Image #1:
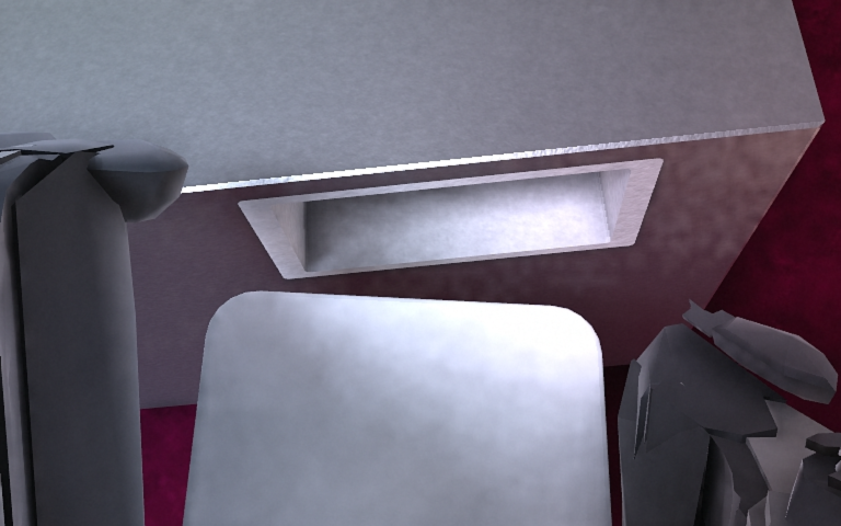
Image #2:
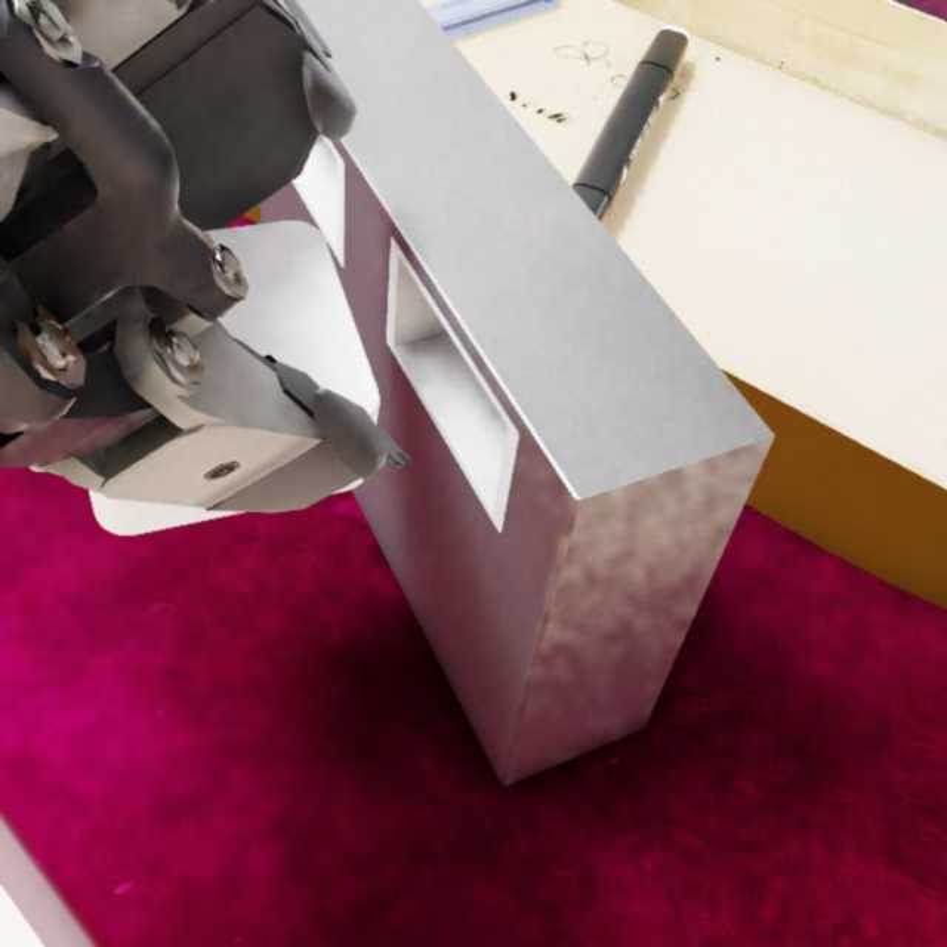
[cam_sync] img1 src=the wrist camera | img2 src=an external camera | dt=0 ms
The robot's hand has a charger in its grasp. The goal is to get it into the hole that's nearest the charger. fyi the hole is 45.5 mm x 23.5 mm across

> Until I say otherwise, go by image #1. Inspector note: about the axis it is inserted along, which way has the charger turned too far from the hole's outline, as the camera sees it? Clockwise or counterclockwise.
clockwise

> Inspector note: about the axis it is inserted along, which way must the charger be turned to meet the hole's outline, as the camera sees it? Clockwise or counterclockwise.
counterclockwise

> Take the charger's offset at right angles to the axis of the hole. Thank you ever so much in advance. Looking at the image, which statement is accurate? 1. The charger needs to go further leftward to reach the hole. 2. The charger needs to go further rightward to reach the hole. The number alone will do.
2

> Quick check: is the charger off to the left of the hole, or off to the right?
It's off to the left.

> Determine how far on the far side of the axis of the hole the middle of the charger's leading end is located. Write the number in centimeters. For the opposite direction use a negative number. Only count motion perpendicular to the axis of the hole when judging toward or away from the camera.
-0.65

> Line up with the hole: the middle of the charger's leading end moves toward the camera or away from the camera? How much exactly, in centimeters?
0.65 cm away

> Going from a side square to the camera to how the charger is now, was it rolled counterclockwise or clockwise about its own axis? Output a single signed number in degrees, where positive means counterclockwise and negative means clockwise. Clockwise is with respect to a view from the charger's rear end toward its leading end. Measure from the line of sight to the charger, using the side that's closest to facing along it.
-2.9

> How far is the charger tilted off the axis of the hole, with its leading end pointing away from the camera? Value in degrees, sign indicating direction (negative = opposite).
1.0
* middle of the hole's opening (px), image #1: (453, 225)
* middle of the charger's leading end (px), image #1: (402, 328)
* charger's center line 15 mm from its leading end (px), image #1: (398, 449)
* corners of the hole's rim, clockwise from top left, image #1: (269, 205), (631, 168), (610, 242), (305, 272)
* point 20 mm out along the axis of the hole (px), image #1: (466, 366)
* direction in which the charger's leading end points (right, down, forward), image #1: [0.02, -0.92, 0.39]
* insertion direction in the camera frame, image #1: [-0.07, -0.92, 0.38]
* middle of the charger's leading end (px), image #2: (346, 350)
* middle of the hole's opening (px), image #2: (444, 382)
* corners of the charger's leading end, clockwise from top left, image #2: (320, 222), (385, 407), (373, 477), (314, 302)
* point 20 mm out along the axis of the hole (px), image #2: (342, 410)
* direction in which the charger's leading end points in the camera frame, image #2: [0.93, -0.20, 0.30]
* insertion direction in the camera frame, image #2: [0.90, -0.28, 0.34]
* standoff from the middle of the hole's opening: 1.63 cm
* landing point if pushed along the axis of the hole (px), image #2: (430, 328)
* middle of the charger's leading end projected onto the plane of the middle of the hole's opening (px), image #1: (394, 209)
